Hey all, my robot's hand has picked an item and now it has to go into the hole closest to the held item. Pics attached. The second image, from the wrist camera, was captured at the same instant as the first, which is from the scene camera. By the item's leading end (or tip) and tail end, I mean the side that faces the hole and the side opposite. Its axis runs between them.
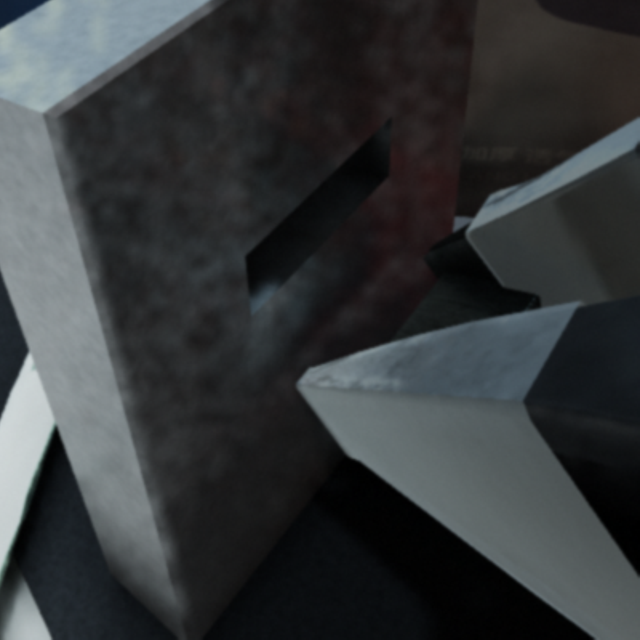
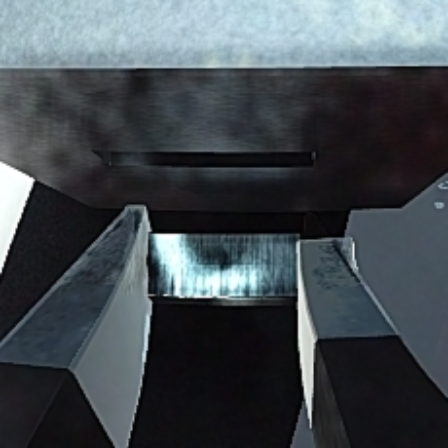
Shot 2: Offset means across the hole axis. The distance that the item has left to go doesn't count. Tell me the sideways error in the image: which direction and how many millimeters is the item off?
Right, 2.9 mm
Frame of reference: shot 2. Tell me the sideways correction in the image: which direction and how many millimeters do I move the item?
Left, 2.9 mm
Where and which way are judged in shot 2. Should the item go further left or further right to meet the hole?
left
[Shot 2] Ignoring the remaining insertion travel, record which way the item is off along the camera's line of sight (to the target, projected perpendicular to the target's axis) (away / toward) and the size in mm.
Away, 20.9 mm
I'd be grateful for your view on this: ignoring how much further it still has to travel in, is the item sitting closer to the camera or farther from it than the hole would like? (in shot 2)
farther
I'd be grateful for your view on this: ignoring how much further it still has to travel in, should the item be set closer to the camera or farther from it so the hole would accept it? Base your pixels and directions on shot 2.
closer
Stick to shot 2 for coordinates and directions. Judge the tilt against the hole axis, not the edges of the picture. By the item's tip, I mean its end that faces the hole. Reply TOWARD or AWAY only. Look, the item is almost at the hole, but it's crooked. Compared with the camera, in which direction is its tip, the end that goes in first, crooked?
AWAY
